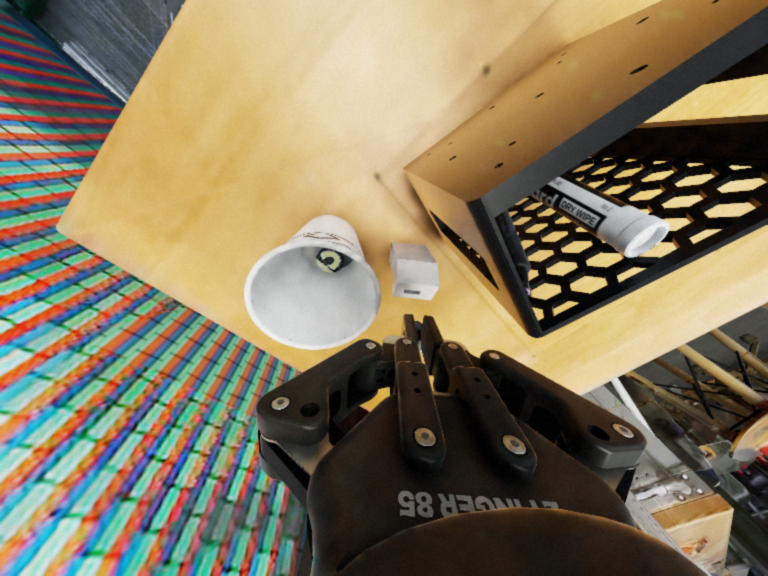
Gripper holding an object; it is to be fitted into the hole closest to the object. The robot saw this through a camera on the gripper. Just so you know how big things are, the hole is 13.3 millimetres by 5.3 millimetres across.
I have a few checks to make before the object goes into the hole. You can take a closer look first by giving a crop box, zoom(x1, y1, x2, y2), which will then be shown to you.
zoom(380, 260, 480, 360)
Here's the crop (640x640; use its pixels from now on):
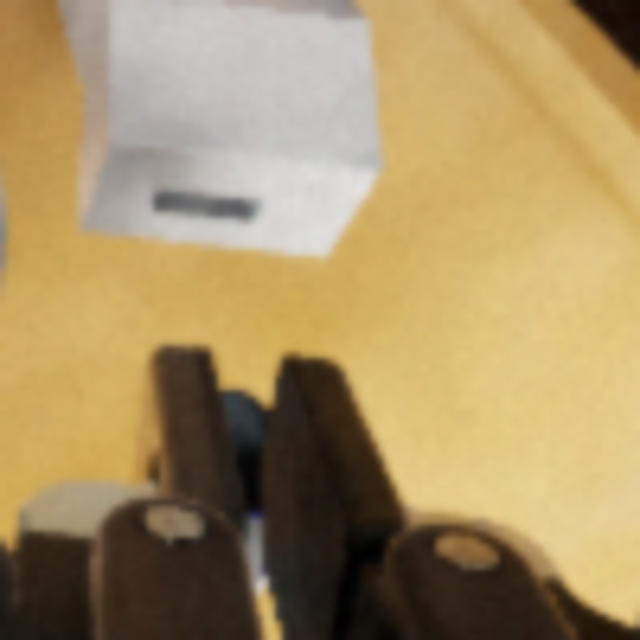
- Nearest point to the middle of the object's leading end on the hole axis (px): (210, 400)

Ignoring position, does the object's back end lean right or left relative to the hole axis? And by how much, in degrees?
3° left
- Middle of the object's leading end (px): (228, 393)

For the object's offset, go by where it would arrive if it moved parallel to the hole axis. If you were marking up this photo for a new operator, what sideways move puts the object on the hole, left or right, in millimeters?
Left, 2.1 mm

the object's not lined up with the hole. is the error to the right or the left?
to the right
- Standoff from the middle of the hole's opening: 26.1 mm

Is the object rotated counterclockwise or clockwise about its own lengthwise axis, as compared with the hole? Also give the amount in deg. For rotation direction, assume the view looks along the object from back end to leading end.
Unclear from this view: somewhere between 8° clockwise and 23° counterclockwise. A closer look or another angle would help.
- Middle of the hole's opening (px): (205, 206)
